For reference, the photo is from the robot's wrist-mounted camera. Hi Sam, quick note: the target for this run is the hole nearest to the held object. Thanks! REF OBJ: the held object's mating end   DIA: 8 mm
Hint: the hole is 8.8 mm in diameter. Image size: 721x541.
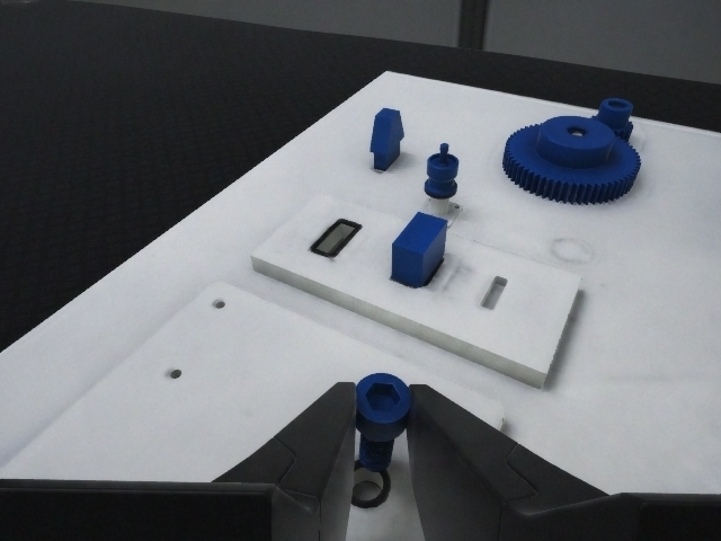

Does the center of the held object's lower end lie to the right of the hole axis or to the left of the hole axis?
right
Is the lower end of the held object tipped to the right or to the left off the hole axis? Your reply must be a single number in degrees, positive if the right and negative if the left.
-4
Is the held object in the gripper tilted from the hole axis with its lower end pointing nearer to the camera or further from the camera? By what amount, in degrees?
further, 1°
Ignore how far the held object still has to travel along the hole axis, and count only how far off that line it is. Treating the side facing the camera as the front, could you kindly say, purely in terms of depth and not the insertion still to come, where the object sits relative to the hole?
Behind it
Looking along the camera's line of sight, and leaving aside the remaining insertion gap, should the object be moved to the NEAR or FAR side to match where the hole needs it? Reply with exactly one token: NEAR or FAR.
NEAR
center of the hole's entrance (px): [365, 482]
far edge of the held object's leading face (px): [374, 442]
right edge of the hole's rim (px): [383, 482]
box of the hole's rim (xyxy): [348, 465, 383, 500]
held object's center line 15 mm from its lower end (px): [378, 427]
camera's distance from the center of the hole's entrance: 13.5 cm
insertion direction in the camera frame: [0.03, 0.73, 0.68]
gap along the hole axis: 5 mm
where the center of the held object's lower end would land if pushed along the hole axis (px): [375, 467]
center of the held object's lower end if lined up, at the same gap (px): [365, 473]
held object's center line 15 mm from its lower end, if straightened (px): [374, 426]
